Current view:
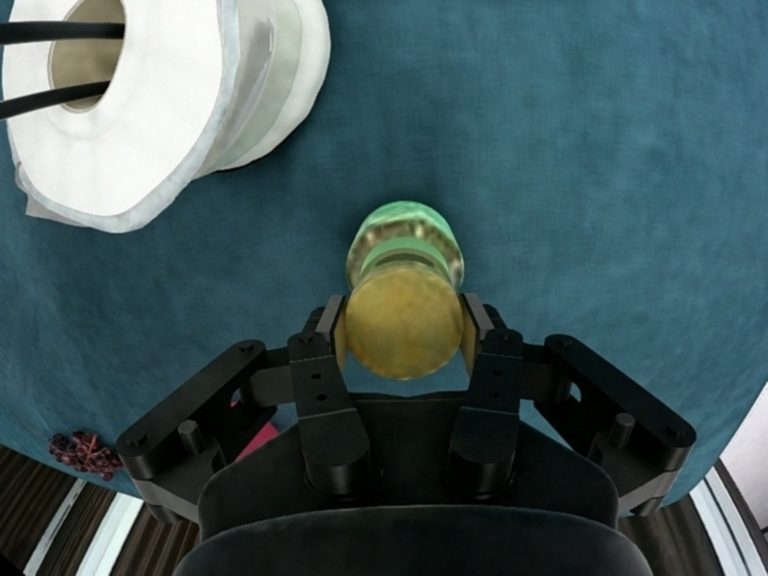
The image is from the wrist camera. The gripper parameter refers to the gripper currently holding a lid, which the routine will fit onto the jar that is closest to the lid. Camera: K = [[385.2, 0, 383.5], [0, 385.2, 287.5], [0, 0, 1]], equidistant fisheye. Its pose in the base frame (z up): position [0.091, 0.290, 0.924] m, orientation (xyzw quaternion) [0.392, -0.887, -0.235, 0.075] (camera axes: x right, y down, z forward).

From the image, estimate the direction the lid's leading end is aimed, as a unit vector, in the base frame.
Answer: [-0.12, 0.13, -0.98]
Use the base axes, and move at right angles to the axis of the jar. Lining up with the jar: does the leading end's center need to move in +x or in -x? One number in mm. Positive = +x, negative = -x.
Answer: 2.3
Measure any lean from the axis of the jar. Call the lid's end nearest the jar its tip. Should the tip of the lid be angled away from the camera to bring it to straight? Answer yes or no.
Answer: no
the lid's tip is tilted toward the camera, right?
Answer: no
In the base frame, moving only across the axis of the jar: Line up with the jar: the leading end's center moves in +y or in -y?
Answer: -y
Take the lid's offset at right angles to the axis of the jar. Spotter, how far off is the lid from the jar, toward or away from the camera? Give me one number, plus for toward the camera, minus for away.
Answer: -3.5 mm
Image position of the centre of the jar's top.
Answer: (404, 291)
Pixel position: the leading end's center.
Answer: (403, 314)
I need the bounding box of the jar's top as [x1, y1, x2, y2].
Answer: [358, 247, 451, 330]
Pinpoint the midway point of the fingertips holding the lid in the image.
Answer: (403, 319)
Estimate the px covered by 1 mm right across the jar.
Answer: 2.2
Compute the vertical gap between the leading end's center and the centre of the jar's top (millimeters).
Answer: 13.9 mm
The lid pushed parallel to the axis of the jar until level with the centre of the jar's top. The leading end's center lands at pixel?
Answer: (403, 298)
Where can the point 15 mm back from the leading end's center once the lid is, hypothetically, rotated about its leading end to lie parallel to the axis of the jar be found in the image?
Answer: (403, 335)
